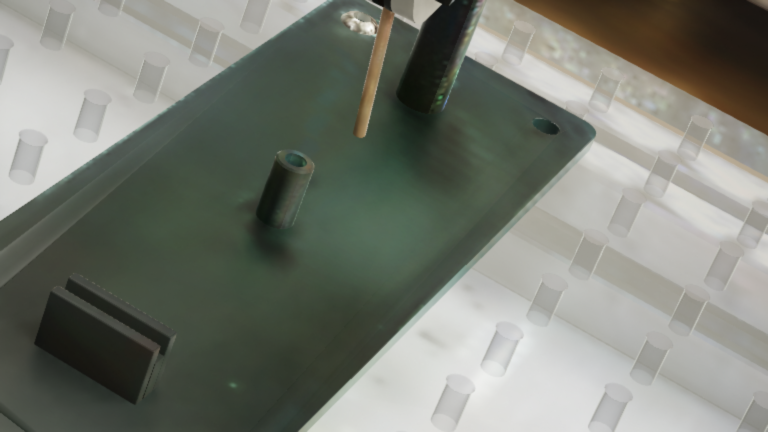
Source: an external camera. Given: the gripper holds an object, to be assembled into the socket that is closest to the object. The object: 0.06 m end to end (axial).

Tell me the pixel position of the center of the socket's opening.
(295, 160)

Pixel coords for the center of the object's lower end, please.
(358, 135)

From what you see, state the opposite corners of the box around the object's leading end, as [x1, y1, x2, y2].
[352, 131, 365, 138]

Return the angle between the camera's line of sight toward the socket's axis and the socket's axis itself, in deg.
60 deg

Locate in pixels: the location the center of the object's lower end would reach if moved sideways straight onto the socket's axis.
(311, 116)

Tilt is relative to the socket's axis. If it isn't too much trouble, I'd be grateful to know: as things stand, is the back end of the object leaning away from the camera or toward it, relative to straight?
Away

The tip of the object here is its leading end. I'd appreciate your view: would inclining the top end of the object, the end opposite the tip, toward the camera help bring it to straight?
Yes

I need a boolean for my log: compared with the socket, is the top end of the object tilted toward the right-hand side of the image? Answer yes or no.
no
